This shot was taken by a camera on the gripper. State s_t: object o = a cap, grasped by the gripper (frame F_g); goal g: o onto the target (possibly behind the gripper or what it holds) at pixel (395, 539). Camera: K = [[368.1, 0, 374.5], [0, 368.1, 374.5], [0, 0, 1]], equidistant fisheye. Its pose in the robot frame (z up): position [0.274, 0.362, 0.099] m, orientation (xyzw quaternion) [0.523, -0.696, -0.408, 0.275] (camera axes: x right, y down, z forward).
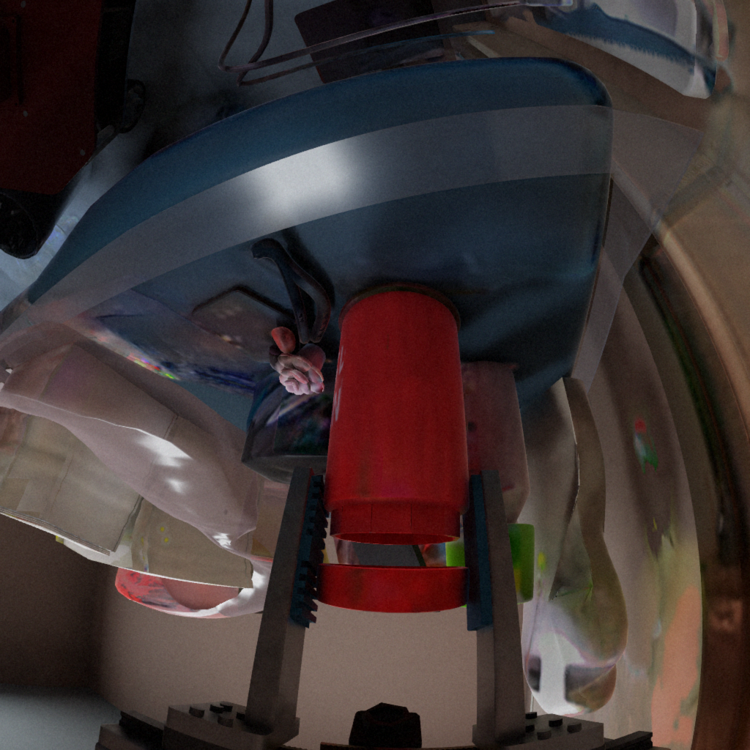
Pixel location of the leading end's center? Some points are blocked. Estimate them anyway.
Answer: [393, 567]

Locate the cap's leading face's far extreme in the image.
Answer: [393, 565]

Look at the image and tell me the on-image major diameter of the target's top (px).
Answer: 129 px

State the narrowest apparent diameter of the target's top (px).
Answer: 12 px

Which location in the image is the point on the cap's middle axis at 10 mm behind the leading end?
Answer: [392, 597]

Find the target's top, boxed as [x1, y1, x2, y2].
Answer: [330, 532, 459, 544]

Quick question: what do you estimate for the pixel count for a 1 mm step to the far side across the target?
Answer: 0.3

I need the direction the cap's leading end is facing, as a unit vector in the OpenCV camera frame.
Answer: [0.04, -0.88, 0.48]

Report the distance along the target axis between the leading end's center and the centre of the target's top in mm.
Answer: 9.0 mm

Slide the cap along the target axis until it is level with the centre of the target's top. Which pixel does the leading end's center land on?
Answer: [394, 539]

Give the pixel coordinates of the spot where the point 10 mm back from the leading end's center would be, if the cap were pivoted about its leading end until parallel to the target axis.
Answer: [392, 597]

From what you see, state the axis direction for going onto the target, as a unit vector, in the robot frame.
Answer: [0.00, 0.00, -1.00]

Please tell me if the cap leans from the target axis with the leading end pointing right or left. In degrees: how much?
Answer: 0 degrees

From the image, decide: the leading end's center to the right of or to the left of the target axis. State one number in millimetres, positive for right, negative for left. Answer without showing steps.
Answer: -0.3

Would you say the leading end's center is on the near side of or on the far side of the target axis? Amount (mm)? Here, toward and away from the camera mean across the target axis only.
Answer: Hard to tell from this view: probably between 6.0 mm to the near side and 8.0 mm to the far side. A closer look or another angle would help.

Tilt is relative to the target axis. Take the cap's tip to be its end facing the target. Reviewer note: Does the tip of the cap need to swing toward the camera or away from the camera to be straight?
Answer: The tip needs to swing 2° away from the camera.

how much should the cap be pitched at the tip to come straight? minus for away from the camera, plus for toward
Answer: -2°

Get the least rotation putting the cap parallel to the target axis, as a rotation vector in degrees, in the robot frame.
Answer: [1, 2, 0]
